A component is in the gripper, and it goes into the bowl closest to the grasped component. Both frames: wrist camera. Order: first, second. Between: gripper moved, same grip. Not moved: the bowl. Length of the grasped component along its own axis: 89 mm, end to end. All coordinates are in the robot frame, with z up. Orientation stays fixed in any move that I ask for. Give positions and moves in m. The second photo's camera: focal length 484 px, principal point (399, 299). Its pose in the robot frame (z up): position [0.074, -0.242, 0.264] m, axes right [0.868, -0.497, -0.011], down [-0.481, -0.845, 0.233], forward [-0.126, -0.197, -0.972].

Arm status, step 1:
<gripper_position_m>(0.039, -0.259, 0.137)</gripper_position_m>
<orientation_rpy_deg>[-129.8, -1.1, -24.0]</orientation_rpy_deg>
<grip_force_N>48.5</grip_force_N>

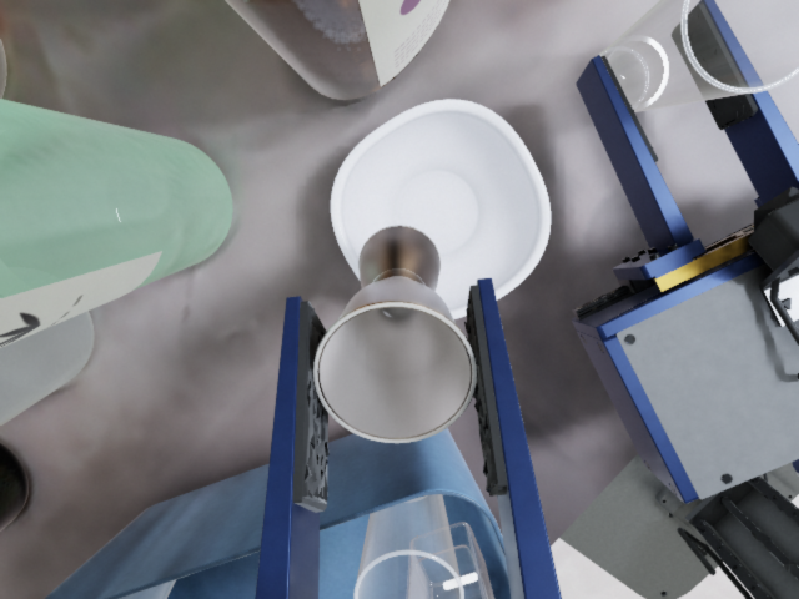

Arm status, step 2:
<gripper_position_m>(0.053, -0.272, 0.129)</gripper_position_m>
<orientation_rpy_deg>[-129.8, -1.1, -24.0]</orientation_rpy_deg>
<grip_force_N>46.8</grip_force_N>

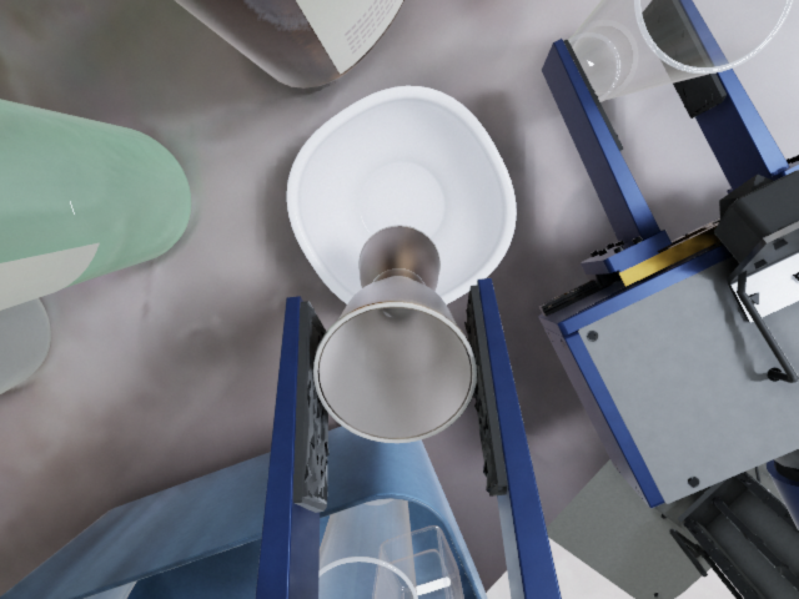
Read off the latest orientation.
[-129.8, -1.1, -24.0]
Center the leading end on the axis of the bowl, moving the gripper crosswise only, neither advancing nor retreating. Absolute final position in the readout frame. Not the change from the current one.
(0.065, -0.253, 0.129)
